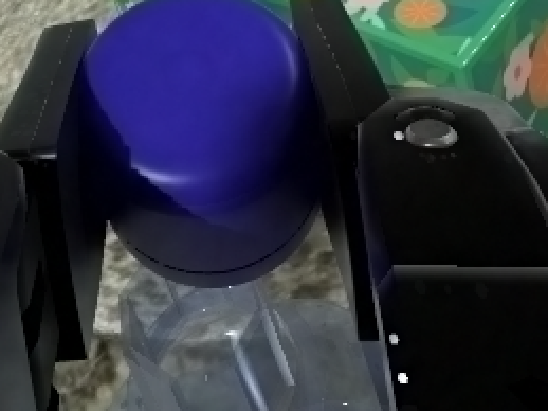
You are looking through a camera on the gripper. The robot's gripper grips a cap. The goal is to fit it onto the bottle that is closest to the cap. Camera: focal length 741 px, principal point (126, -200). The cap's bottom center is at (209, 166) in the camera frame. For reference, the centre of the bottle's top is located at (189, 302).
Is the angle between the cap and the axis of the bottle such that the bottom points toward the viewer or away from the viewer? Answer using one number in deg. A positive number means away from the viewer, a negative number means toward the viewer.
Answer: 16

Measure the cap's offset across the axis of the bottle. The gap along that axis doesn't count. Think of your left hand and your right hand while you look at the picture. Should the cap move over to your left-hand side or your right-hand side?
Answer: It should move over to the left-hand side.

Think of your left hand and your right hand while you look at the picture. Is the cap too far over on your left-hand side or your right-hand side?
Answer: It's too far over on the right-hand side.

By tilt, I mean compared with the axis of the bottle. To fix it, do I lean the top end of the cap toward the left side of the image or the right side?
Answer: Left side

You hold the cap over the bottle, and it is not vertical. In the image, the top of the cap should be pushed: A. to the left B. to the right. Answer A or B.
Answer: A

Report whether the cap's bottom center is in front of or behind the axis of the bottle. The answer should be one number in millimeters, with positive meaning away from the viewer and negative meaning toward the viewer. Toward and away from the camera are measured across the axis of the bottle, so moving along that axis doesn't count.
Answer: -7.1

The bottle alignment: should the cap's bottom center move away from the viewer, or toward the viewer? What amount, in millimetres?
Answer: Away, 7.1 mm
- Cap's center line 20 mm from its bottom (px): (189, 74)
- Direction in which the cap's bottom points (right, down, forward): [0.18, 0.81, 0.56]
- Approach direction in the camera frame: [0.31, 0.90, 0.32]
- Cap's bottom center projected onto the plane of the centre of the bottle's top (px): (265, 315)
